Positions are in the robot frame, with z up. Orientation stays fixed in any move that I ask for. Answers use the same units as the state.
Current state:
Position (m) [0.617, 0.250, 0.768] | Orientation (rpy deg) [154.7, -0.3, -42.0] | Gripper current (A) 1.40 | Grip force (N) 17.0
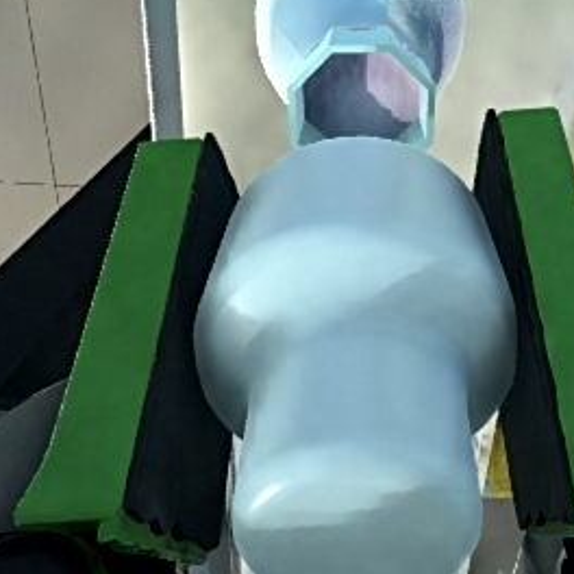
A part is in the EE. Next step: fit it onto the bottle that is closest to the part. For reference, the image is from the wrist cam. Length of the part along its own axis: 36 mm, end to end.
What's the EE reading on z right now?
0.768 m
